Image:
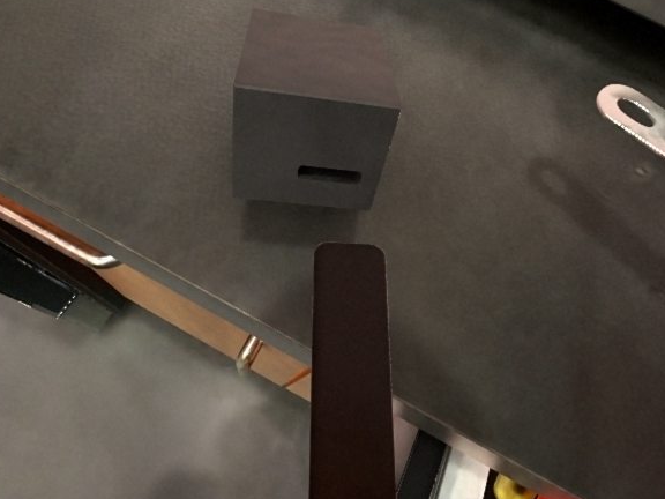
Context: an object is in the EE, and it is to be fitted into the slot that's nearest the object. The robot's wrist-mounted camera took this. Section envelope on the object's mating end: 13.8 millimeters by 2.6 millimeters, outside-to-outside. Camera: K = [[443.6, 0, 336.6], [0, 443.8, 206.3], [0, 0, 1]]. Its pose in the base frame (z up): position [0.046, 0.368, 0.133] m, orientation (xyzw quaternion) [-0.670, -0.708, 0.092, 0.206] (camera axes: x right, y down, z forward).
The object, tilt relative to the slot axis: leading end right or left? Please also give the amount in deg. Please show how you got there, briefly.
Leading end at (349, 245)
30 mm back along its center line: (351, 396)
If it were straight, that would be at (363, 397)
The difference has a component of 11.7 px left
At about 6.84 px/mm, that's 11.7 / 6.84 = 1.7 mm
Its back end leans asin(1.7 / 30) = 3° that way, so its leading end points right
=> right, 3 deg
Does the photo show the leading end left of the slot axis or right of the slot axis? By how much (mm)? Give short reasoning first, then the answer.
Leading end at (349, 245), slot at (329, 175)
Gap along the axis ≈ 23.3 mm
Pushed straight in, it lands at (342, 171)
Its miss has a component of 13.3 px right
Scale that way ≈ 4.25 px/mm
Offset = 13.3 / 4.25 = 3.1 mm
=> right, 3.1 mm
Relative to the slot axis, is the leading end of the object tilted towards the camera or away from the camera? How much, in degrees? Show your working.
Leading end at (349, 245)
30 mm back along its center line: (351, 396)
If it were straight, that would be at (363, 397)
The difference has a component of 1.8 px towards the camera
At about 2.99 px/mm, that's 1.8 / 2.99 = 0.6 mm
Its back end leans asin(0.6 / 30) = 1° that way, so its leading end points away from the camera
=> away, 1 deg
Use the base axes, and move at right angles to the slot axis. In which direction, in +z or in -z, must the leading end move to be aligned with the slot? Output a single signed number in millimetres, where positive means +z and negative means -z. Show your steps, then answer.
Move right ≈ -3.1 mm, along [-0.08, 0.98, 0.20]
Move away from the camera ≈ 0.8 mm, along [0.38, 0.22, -0.90]
z: -3.1 × 0.2 + 0.8 × -0.9 = -1.3 mm
=> -1.3
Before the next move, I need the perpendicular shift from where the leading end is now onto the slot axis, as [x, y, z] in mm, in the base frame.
[0.6, -2.9, -1.4]
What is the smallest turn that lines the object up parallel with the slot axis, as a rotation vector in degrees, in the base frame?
[-1, 0, 3]
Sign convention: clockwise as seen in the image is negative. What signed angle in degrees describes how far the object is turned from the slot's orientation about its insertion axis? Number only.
6
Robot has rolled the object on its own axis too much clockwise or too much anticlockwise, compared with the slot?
anticlockwise
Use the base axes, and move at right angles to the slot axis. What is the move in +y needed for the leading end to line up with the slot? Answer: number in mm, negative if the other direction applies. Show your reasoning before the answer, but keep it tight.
Move right ≈ -3.1 mm, along [-0.08, 0.98, 0.20]
Move away from the camera ≈ 0.8 mm, along [0.38, 0.22, -0.90]
y: -3.1 × 0.98 + 0.8 × 0.22 = -2.9 mm
=> -2.9
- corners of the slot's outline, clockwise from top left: (298, 165), (362, 172), (359, 184), (296, 178)
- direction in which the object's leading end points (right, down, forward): [0.01, -0.67, 0.74]
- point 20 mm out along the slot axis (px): (333, 237)
